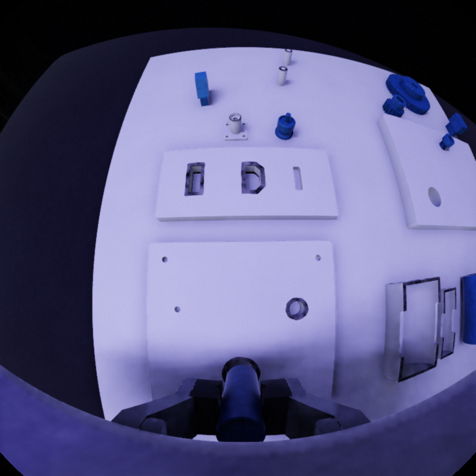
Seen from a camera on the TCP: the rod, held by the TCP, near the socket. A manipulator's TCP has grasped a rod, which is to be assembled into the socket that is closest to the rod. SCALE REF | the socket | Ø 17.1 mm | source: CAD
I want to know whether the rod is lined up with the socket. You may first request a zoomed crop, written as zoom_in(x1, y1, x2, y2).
zoom_in(190, 330, 320, 460)
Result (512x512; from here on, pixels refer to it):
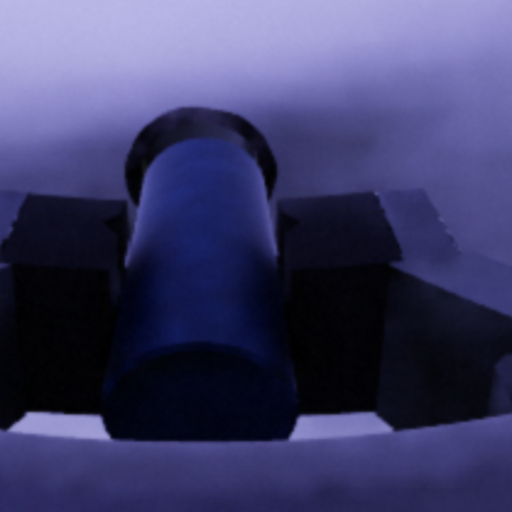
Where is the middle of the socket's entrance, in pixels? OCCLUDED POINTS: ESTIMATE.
(201, 175)
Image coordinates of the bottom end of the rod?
(204, 189)
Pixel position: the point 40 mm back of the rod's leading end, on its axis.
(200, 359)
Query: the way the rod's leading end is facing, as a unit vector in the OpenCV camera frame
[0.02, 0.21, 0.98]
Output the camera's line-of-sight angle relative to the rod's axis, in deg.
24°
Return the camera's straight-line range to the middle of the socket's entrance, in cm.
13.3 cm
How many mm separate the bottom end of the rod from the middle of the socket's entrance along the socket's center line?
13 mm
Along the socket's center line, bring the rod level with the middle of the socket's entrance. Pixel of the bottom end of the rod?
(204, 154)
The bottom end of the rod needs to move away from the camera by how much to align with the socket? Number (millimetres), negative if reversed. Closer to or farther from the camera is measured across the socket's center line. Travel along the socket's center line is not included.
3
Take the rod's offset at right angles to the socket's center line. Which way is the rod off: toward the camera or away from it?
Toward the camera, 3 mm.
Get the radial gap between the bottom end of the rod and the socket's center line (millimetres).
3 mm
